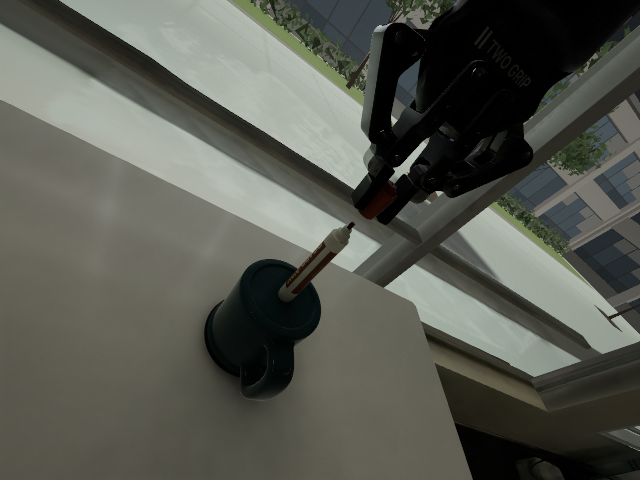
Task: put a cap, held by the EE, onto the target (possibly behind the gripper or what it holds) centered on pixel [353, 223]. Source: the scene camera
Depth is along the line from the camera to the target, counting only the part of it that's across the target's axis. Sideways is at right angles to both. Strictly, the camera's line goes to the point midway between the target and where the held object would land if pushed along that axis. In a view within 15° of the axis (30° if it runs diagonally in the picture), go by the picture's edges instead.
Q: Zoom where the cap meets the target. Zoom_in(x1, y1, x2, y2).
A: zoom_in(320, 160, 420, 260)
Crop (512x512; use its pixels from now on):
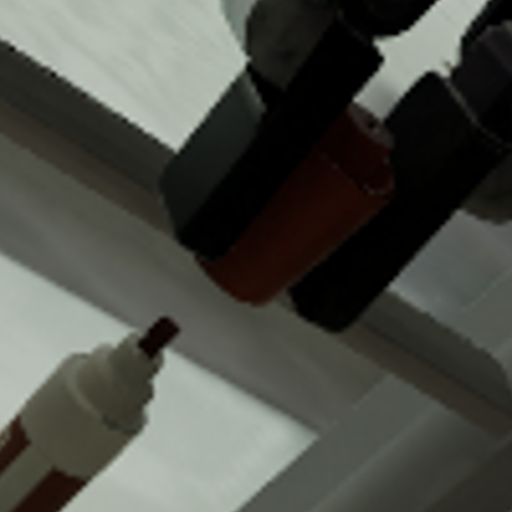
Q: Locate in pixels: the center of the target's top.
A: (170, 324)
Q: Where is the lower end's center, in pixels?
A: (229, 260)
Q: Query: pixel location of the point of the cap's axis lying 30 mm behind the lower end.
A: (369, 125)
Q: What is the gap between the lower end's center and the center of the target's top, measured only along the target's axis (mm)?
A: 14.5 mm
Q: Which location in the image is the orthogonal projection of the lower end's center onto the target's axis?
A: (230, 261)
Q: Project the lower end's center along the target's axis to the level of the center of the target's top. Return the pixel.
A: (169, 323)
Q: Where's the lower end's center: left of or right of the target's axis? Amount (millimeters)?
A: left, 0.2 mm
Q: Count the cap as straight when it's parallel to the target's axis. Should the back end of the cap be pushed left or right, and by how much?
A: Left, 2°
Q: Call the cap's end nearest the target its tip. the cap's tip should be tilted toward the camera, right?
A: yes
